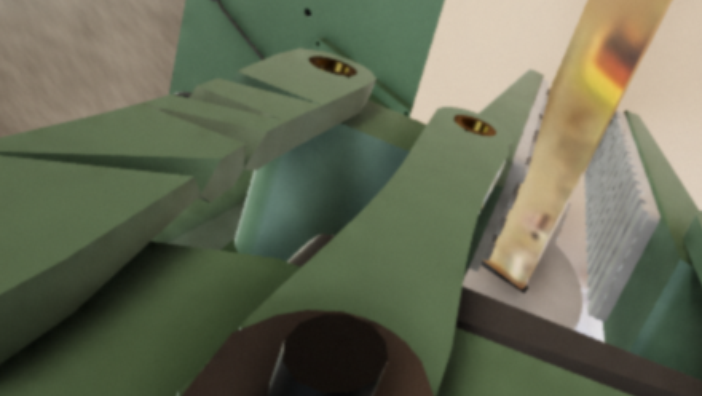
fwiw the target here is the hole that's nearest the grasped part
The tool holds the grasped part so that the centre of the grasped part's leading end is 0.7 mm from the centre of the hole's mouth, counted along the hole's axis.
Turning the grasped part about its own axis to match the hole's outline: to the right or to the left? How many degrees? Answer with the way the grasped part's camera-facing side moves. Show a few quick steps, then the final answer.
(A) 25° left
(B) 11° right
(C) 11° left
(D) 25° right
Across its leading end, its midline runs from (480, 255) to (522, 290)
Matched to the hole, that would run from (477, 257) to (525, 287)
So it's rolled about 11° to the left
Answer: B

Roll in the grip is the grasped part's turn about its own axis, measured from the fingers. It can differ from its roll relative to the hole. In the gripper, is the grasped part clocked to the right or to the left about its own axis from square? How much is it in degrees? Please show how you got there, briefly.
Across its leading end, its midline runs from (480, 255) to (522, 290)
Square in the fingers, that would run from (475, 261) to (527, 282)
So it's rolled about 26° to the left
Answer: 26° left

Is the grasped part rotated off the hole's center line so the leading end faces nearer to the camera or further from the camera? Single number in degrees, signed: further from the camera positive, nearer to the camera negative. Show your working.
If it were straight, the grasped part would be seen about 45° from end-on
It's seen about 51° from end-on
Its back end leans 51 - 45 = 6° further from the camera, so its leading end points nearer to the camera
Answer: -6

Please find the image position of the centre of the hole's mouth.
(501, 274)

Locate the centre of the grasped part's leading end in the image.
(501, 272)

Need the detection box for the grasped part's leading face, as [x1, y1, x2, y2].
[478, 253, 524, 291]

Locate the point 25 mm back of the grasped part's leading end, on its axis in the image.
(528, 213)
